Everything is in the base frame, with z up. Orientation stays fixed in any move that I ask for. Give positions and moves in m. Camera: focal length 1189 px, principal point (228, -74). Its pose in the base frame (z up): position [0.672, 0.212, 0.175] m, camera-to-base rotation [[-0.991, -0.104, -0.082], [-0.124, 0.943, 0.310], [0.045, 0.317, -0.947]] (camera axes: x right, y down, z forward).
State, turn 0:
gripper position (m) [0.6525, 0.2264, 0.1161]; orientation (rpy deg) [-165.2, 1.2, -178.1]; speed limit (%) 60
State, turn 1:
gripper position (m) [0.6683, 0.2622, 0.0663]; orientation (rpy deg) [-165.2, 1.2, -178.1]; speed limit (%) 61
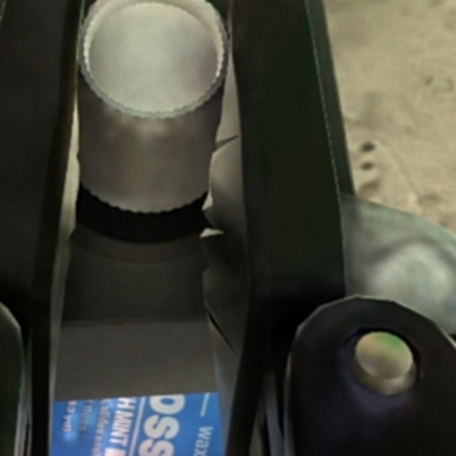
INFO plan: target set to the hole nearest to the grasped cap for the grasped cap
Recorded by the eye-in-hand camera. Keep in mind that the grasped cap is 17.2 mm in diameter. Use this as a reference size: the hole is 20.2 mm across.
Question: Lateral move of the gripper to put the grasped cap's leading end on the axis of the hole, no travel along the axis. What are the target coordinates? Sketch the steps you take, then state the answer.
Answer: Now at [0.6683, 0.2622, 0.0663]
Move by [0.0001, 0.0002, 0.0003]
x: 0.6683 + 0.0001 = 0.6684
y: 0.2622 + 0.0002 = 0.2624
z: 0.0663 + 0.0003 = 0.0666
=> [0.6684, 0.2624, 0.0666]
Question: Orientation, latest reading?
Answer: [-165.2, 1.2, -178.1]
